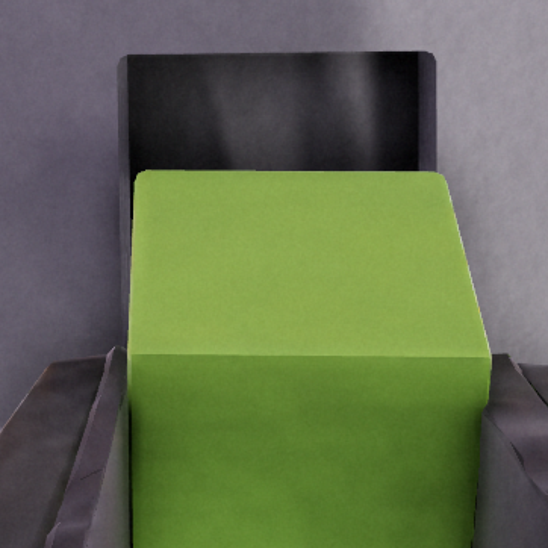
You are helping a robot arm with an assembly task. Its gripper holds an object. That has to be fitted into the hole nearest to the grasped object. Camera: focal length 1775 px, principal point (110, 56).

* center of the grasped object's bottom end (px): (285, 294)
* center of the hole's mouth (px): (277, 209)
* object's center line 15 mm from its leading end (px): (295, 408)
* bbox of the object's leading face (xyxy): [134, 165, 445, 414]
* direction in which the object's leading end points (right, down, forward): [0.03, -0.46, 0.89]
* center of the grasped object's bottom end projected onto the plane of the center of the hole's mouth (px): (283, 278)
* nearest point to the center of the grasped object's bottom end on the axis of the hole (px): (279, 223)
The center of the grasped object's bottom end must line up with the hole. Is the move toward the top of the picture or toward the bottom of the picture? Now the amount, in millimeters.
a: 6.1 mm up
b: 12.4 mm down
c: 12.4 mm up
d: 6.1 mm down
a
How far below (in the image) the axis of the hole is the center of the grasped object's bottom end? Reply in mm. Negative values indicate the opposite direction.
+6.1
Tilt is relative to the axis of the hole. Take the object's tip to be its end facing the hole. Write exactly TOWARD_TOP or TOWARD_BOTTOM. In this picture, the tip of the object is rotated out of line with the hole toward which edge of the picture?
TOWARD_TOP
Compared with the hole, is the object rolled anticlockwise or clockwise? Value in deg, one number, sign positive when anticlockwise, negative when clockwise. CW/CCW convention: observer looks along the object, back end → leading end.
-1
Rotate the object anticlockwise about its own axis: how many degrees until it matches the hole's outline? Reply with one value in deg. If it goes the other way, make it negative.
+1
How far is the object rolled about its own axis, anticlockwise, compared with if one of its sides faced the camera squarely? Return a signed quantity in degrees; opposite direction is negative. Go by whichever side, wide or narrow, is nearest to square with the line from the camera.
-6
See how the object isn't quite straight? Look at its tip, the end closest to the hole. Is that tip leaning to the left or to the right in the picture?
Left
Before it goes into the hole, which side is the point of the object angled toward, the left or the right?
It's angled toward the left.
